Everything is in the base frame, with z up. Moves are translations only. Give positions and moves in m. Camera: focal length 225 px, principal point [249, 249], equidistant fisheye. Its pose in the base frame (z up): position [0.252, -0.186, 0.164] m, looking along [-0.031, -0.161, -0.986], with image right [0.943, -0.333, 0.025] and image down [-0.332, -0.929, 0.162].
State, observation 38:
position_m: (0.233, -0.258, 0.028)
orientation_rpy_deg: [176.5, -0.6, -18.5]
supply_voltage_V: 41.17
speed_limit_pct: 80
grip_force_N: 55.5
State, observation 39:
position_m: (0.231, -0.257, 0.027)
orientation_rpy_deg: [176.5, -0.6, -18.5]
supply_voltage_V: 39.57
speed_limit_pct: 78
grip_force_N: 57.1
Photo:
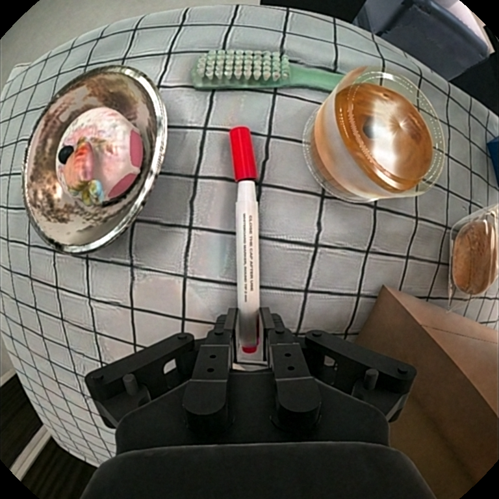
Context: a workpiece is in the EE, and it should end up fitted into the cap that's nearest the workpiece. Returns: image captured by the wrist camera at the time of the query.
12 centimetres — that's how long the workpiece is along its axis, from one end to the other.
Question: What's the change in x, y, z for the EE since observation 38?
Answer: (-0.002, 0.001, -0.001)
